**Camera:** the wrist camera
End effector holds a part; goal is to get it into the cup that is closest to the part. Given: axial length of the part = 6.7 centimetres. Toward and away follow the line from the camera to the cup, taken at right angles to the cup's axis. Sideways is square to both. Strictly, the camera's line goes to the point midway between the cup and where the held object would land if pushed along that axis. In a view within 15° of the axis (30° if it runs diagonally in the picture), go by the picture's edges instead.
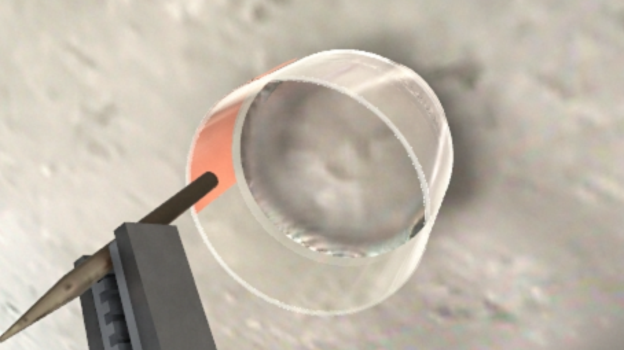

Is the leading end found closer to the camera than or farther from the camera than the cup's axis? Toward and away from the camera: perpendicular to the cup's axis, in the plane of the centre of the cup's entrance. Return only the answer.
farther

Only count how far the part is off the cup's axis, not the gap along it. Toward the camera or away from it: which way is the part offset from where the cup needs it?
Away

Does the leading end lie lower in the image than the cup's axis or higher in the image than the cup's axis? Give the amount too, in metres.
higher, 0.017 m

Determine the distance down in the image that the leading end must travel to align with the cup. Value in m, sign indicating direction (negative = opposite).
+0.017

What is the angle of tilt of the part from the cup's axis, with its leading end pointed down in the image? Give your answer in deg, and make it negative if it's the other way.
-1

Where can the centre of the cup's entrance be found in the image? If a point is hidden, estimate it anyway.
[296, 203]

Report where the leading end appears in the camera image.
[210, 179]

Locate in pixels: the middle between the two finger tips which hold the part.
[126, 248]

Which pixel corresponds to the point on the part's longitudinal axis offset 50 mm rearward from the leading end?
[74, 283]

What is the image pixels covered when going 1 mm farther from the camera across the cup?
3.7

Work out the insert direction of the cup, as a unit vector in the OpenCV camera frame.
[0.45, -0.34, 0.83]

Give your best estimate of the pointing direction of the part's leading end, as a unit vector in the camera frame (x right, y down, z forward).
[0.44, -0.34, 0.83]

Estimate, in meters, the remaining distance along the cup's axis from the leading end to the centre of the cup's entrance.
0.002 m

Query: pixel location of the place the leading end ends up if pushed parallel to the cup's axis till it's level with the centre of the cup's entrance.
[213, 177]

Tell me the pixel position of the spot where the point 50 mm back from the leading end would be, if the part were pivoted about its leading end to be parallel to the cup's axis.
[71, 281]

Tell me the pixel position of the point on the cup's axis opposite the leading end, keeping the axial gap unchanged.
[294, 205]
